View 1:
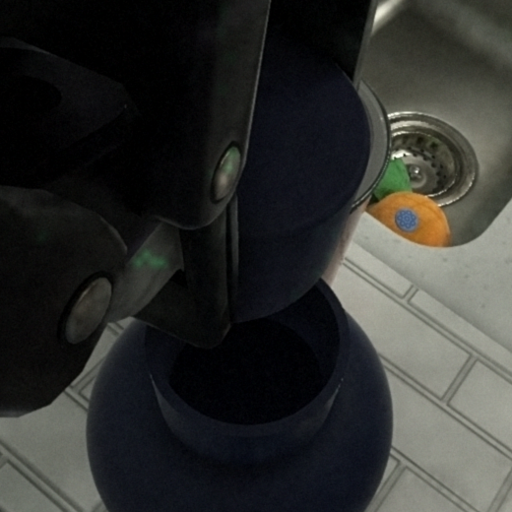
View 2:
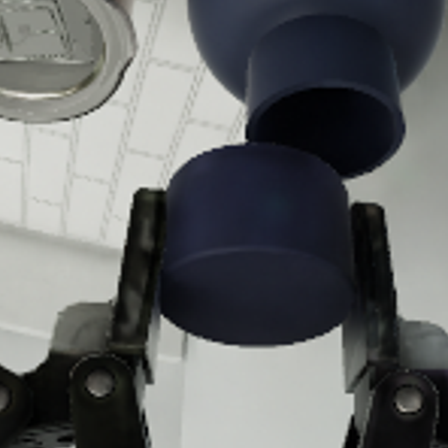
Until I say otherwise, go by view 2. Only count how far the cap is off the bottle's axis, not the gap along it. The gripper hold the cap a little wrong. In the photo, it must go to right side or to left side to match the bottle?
Right side
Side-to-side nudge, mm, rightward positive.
16 mm
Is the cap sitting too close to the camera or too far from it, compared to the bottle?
Too far
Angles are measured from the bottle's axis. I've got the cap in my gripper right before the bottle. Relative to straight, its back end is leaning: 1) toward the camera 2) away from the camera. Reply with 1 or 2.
1
